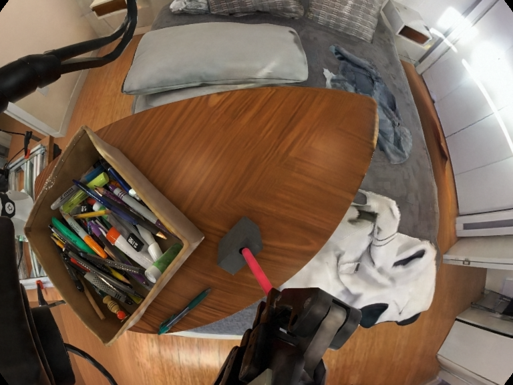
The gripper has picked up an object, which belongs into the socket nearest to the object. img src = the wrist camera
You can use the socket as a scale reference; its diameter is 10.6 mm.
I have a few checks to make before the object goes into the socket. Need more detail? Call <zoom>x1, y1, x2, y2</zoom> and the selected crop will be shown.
<zoom>190, 210, 290, 310</zoom>
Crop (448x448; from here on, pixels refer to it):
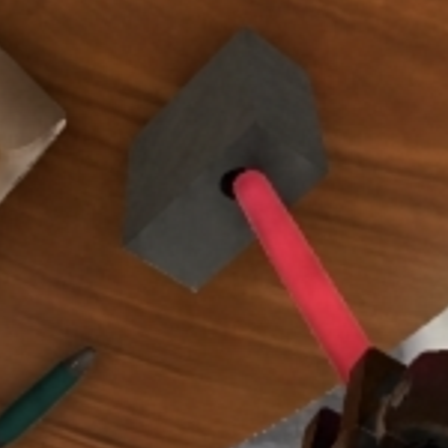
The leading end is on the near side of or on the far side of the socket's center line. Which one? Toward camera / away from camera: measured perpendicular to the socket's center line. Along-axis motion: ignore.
Near side
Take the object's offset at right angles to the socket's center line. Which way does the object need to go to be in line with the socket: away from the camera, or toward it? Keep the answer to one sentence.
It needs to go away from the camera.
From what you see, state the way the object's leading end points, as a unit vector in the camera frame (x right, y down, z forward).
[-0.40, -0.43, 0.81]
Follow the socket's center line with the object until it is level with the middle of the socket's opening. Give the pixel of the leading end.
[245, 172]
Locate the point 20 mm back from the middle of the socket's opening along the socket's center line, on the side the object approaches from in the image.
[243, 232]
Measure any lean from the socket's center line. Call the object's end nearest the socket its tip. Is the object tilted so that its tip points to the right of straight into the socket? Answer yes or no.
no
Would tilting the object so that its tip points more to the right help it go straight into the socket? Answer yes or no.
yes
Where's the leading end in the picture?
[246, 179]
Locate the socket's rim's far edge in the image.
[240, 199]
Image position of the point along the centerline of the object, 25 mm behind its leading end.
[284, 244]
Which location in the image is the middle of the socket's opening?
[239, 184]
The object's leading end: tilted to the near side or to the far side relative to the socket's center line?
Near side
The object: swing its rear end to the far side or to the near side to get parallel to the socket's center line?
Near side
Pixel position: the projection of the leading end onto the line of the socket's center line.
[239, 191]
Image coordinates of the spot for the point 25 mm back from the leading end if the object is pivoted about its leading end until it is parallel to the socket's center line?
[252, 242]
